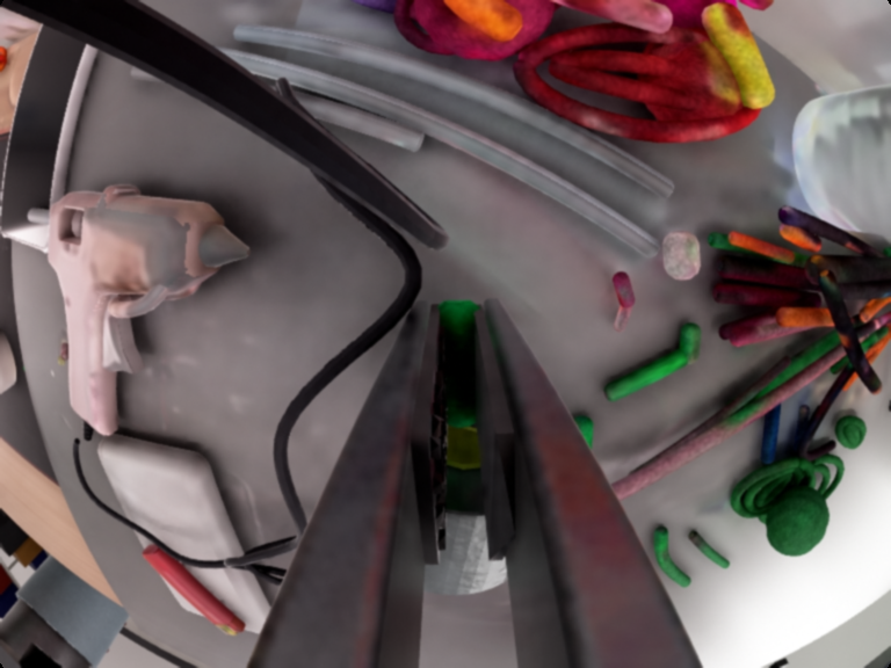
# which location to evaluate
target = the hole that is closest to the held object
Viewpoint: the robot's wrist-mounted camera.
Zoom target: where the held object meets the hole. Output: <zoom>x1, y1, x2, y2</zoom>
<zoom>340, 240, 620, 520</zoom>
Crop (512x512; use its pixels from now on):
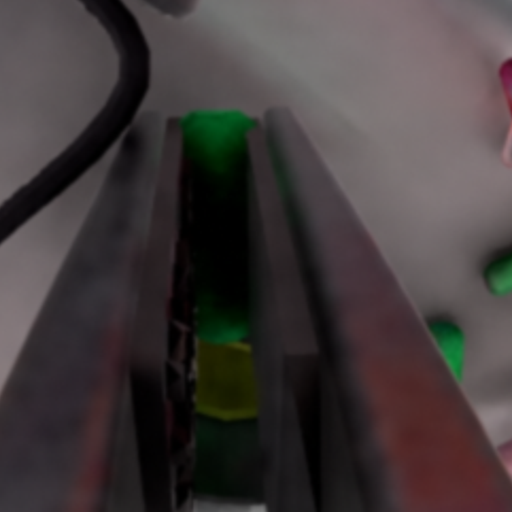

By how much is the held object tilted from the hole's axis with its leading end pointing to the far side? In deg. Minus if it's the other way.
-6

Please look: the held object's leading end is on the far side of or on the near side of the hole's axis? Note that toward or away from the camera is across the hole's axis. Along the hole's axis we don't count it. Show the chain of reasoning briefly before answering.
Leading end at [220, 334], hole at [222, 374]
Gap along the axis ≈ 7.8 mm
Pushed straight in, it lands at [212, 383]
Its miss has a component of 10.3 px to the near side
Scale that way ≈ 3.98 px/mm
Offset = 10.3 / 3.98 = 2.6 mm
Answer: Near side

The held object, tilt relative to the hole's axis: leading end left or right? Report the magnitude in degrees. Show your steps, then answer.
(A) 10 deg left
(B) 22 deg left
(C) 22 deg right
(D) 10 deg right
Leading end at [220, 334]
20 mm back along its center line: [216, 182]
If it were straight, that would be at [244, 188]
The difference has a component of 28.5 px left
At about 8.32 px/mm, that's 28.5 / 8.32 = 3.4 mm
Its rear end leans asin(3.4 / 20) = 10° that way, so its leading end points right
Answer: D
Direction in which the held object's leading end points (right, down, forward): [0.03, 0.98, 0.17]
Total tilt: 11 deg
